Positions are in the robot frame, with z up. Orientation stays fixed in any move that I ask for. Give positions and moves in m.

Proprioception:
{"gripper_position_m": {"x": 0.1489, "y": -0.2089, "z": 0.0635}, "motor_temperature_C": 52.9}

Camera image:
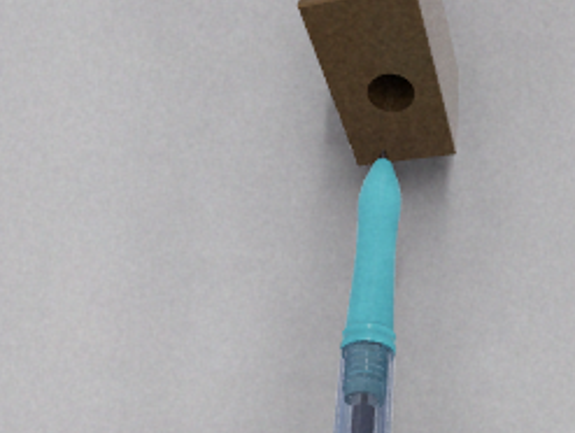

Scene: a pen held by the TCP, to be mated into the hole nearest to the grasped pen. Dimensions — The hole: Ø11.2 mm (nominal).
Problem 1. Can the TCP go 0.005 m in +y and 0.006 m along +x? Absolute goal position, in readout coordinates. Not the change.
{"x": 0.1549, "y": -0.2039, "z": 0.0635}
